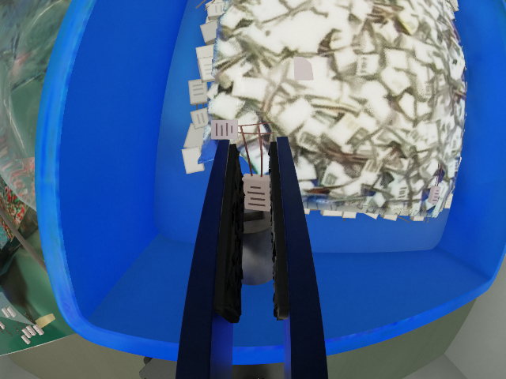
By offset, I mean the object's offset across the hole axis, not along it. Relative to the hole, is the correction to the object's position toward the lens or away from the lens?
Toward the lens
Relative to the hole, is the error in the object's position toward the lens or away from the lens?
Away from the lens
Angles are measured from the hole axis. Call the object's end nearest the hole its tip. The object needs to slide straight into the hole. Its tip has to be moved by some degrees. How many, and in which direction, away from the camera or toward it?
10 degrees, toward the camera.
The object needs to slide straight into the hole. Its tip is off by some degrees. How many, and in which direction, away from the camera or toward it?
10 degrees, away from the camera.
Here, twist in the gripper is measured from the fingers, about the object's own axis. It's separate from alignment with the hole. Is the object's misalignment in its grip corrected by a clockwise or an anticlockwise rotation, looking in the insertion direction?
Anticlockwise
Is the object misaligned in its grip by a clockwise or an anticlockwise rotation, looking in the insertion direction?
Clockwise
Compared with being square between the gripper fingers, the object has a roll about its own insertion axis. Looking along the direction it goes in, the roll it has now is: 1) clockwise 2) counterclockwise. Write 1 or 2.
1
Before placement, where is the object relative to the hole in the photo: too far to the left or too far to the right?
It's too far to the right.
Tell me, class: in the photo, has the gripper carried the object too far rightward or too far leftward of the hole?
It has carried it too far rightward.
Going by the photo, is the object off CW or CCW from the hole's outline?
It's off 23° CW.
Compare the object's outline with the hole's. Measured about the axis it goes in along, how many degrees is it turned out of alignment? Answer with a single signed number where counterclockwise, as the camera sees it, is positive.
-23 degrees
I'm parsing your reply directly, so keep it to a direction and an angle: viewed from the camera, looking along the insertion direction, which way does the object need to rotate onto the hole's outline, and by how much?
counterclockwise 23°
